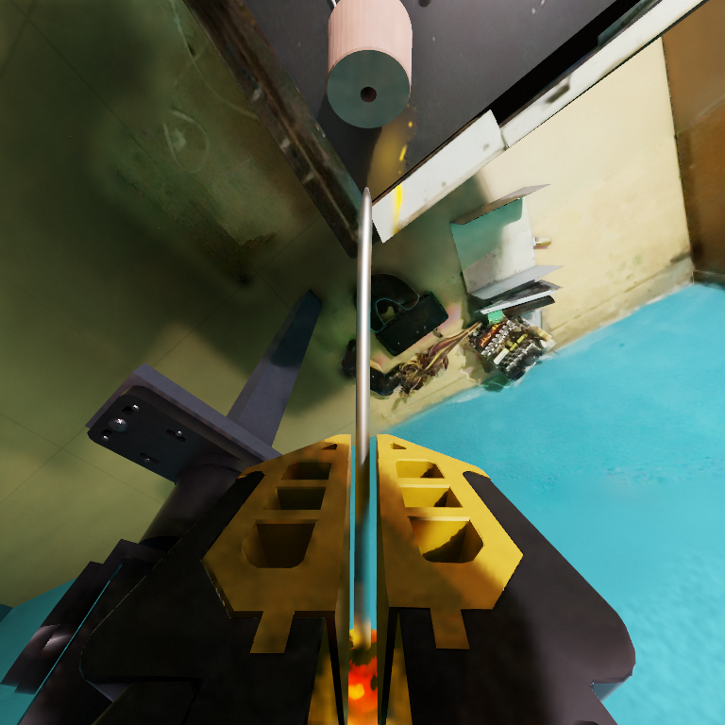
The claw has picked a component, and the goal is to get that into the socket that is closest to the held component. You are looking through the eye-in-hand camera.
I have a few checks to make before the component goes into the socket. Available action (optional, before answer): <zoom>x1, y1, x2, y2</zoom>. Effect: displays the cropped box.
<zoom>200, 40, 440, 280</zoom>
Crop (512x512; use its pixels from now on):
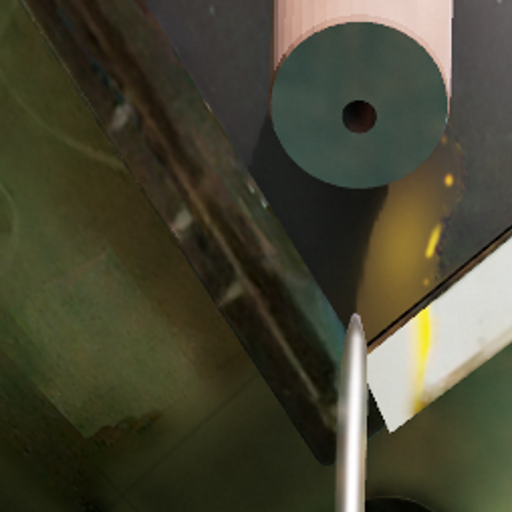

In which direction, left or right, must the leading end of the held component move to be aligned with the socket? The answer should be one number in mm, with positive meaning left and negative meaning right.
0.0

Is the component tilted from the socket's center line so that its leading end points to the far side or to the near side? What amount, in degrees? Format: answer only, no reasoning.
8° to the far side

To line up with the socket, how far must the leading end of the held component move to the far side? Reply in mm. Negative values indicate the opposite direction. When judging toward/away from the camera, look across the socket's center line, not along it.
-0.1
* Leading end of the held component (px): x=355, y=316
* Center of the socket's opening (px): x=359, y=117
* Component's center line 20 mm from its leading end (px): x=354, y=427
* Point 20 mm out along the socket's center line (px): x=356, y=240
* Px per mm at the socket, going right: 6.0
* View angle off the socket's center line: 48°
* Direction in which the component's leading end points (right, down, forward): [0.01, -1.00, 0.10]
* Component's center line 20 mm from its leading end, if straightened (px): x=353, y=435
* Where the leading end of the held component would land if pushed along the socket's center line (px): x=358, y=117
